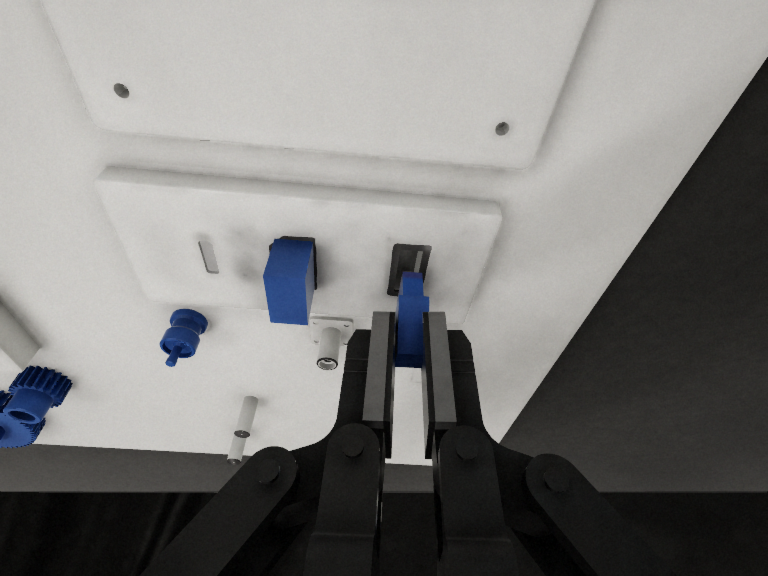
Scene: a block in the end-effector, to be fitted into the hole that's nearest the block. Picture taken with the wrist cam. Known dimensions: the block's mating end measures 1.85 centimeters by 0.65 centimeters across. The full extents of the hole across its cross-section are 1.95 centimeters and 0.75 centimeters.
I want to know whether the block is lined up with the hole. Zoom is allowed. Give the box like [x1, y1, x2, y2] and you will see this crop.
[340, 220, 520, 400]
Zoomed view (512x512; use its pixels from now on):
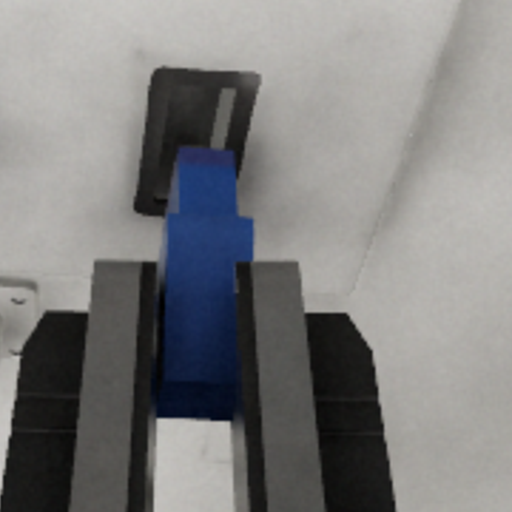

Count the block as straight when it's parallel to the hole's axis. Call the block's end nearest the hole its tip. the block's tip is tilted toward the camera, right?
yes

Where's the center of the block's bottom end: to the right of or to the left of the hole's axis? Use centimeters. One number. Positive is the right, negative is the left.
0.02

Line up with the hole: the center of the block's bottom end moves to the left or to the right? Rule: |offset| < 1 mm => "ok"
ok

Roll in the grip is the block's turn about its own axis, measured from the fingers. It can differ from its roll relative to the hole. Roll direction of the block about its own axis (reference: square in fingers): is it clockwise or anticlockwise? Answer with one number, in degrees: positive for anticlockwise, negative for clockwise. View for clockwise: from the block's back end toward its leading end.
-6

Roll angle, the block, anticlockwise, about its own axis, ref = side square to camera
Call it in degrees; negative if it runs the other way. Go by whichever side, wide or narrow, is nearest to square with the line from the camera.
-8

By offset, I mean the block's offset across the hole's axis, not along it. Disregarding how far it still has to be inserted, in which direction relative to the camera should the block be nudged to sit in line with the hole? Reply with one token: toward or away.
toward

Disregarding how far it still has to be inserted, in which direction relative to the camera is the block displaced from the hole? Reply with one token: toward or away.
away
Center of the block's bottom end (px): (196, 193)
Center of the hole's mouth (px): (192, 149)
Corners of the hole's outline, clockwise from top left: (171, 83), (238, 88), (212, 208), (151, 203)
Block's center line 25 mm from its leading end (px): (199, 388)
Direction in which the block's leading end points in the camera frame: [0.02, -0.83, 0.56]
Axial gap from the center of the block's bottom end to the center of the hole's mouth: 0.17 cm
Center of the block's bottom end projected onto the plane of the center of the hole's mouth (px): (195, 183)
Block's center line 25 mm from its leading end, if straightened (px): (201, 367)
